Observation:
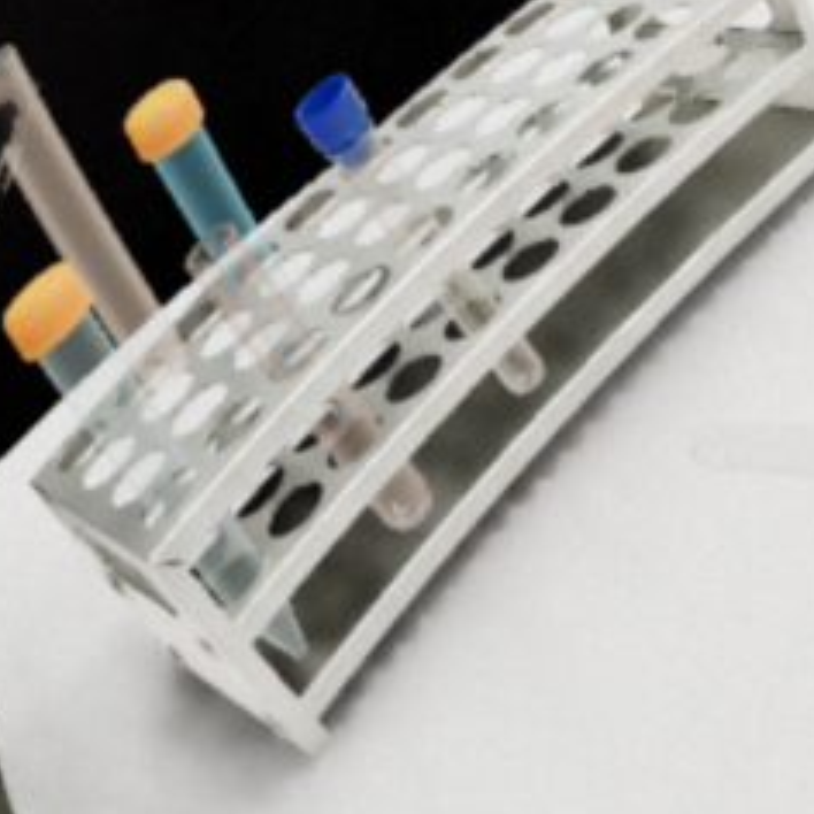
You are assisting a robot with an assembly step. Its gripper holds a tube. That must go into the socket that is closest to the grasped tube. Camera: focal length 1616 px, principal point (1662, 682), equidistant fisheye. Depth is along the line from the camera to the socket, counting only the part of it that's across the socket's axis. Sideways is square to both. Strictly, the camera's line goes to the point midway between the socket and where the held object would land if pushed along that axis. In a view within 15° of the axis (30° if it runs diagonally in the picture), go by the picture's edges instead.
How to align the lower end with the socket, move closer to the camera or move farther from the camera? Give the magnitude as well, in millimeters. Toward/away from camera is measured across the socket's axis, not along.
Hard to tell from this view: probably between 5.0 mm closer and 6.0 mm farther. I'd look again from closer, or from another side.
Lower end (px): (175, 382)
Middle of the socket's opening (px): (167, 395)
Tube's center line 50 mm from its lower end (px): (79, 229)
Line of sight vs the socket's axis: 69°
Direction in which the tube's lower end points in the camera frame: [0.02, 0.63, 0.78]
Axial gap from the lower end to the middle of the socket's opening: 2.4 mm
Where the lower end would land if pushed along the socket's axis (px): (180, 389)
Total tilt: 2°
